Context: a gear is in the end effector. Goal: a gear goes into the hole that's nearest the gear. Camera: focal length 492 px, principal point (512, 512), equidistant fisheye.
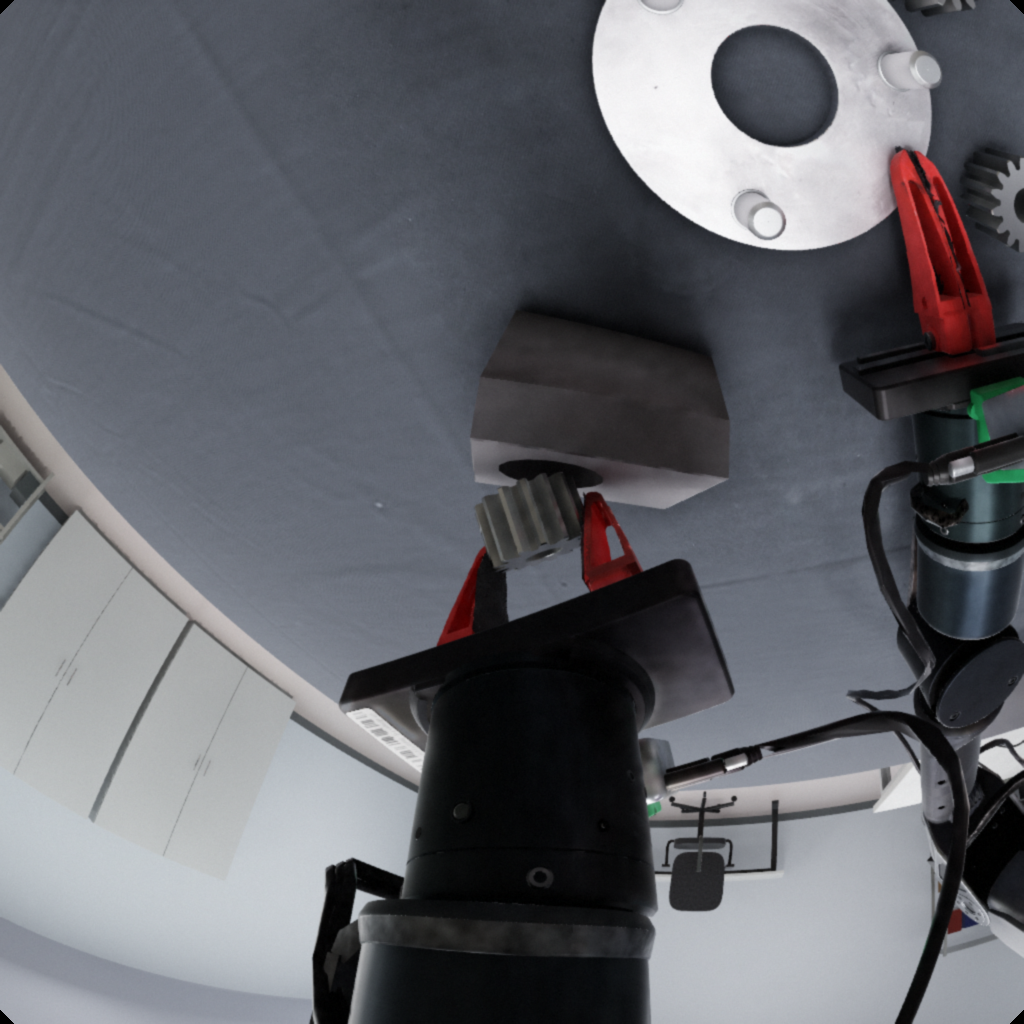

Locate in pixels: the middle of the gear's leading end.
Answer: (523, 495)

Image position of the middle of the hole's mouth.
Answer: (550, 475)

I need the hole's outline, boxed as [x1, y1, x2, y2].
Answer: [498, 459, 603, 488]

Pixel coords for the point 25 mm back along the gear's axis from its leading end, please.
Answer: (543, 552)

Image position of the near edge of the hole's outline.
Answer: (554, 461)

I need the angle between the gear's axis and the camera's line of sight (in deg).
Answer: 73 degrees

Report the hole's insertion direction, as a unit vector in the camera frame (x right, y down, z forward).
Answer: [0.13, -0.98, 0.16]

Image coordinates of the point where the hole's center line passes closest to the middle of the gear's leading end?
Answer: (548, 497)

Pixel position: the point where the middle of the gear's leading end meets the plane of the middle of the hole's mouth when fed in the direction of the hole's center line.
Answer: (526, 472)

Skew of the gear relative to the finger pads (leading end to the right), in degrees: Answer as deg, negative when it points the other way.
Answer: 0

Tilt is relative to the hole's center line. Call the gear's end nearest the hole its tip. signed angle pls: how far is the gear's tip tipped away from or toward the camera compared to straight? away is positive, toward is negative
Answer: +7°

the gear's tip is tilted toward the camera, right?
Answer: no

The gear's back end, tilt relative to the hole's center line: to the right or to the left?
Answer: Right

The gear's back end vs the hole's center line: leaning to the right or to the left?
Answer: Right
